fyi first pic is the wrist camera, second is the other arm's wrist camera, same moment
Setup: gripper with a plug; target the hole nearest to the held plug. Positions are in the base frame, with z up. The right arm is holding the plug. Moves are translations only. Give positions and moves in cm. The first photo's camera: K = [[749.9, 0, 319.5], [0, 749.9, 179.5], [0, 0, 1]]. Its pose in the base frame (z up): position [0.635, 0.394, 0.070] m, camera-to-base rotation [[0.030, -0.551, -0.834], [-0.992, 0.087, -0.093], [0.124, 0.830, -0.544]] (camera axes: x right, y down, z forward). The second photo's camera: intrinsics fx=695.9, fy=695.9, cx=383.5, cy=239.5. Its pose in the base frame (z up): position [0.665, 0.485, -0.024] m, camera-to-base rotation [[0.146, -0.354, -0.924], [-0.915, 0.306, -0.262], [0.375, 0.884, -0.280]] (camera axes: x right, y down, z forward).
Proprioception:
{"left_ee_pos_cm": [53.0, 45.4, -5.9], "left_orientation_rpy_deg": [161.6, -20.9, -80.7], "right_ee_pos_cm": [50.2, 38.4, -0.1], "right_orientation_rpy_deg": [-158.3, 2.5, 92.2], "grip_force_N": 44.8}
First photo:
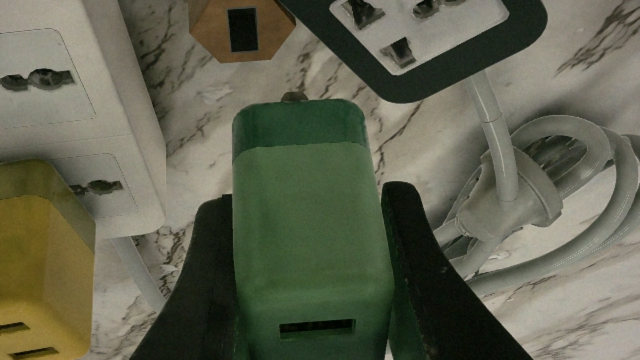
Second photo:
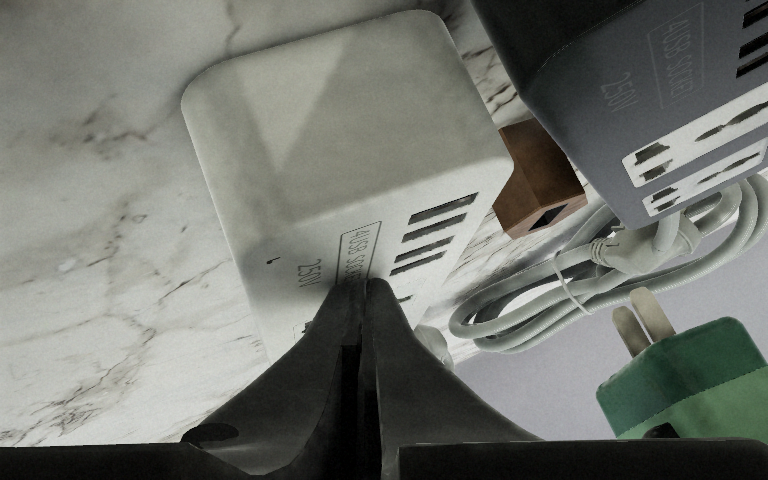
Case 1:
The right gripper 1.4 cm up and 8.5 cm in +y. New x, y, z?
[50.2, 46.9, 1.3]
